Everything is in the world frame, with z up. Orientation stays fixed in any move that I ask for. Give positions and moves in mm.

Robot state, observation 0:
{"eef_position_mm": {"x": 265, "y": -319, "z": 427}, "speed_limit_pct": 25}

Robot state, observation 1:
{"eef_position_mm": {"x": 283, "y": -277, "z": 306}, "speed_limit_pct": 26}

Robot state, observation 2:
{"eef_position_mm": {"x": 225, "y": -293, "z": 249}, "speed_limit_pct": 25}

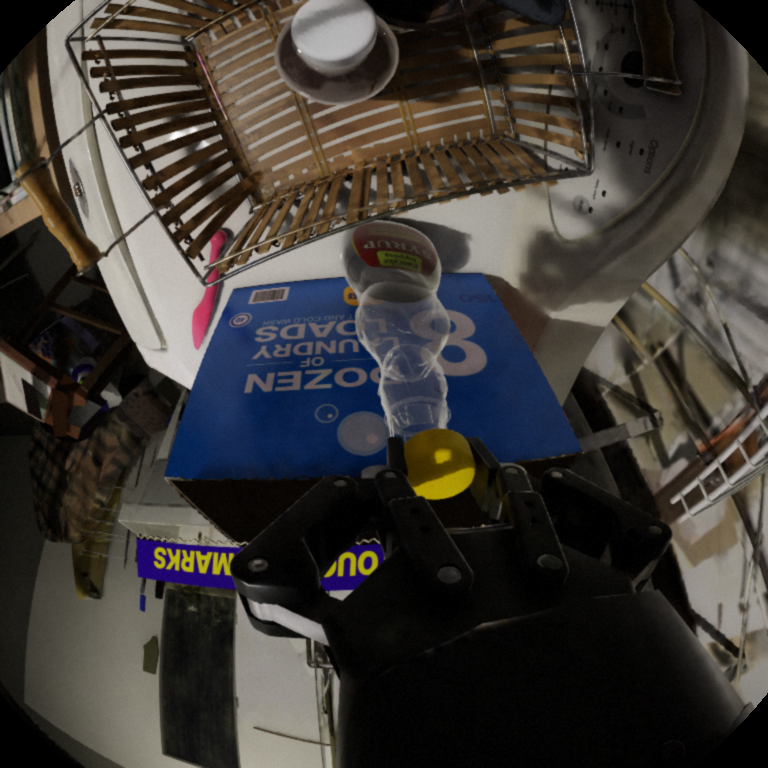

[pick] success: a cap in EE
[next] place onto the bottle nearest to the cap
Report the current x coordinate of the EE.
225
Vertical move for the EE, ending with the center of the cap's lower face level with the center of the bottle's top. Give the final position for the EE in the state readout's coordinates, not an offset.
{"x": 225, "y": -293, "z": 238}
